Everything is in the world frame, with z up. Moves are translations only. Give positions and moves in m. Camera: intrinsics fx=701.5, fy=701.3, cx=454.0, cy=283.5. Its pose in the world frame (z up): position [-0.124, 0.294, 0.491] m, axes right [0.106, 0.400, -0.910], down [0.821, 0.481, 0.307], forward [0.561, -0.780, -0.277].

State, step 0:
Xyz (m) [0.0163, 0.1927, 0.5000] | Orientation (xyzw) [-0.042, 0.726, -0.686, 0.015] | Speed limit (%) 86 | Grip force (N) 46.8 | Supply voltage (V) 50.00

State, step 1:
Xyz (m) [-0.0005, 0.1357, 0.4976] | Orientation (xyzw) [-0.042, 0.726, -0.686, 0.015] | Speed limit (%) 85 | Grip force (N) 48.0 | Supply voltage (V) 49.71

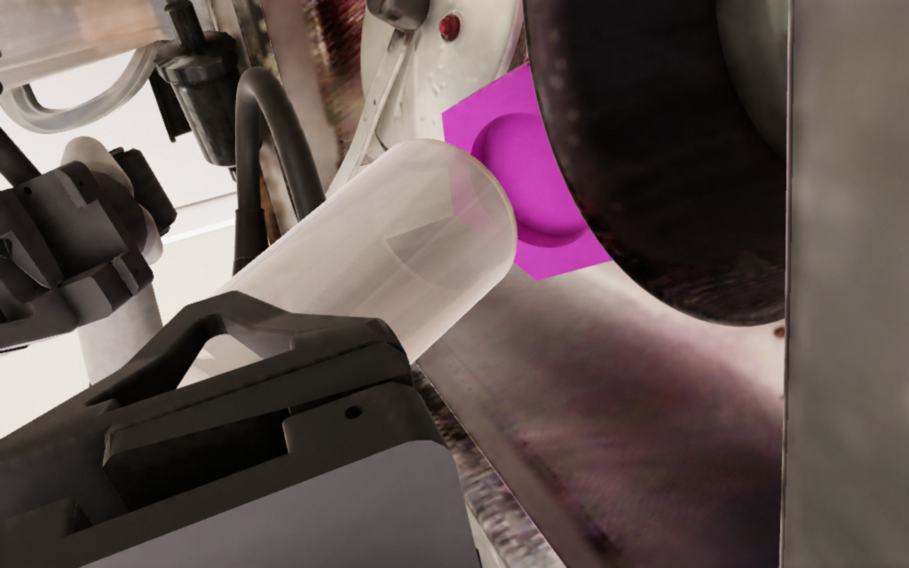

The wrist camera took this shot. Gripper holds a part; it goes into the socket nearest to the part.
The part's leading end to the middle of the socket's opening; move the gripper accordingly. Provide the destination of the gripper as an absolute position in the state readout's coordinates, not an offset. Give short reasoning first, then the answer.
Now at [-0.0005, 0.1357, 0.4976]
Move by [0.0231, -0.0469, -0.0621]
x: -0.0005 + 0.0231 = 0.0226
y: 0.1357 - 0.0469 = 0.0888
z: 0.4976 - 0.0621 = 0.4355
Answer: [0.0226, 0.0888, 0.4355]

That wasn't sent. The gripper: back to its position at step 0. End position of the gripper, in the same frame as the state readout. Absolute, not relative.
[0.0163, 0.1927, 0.5000]

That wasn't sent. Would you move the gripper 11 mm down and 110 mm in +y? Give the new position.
[-0.0005, 0.2457, 0.4866]
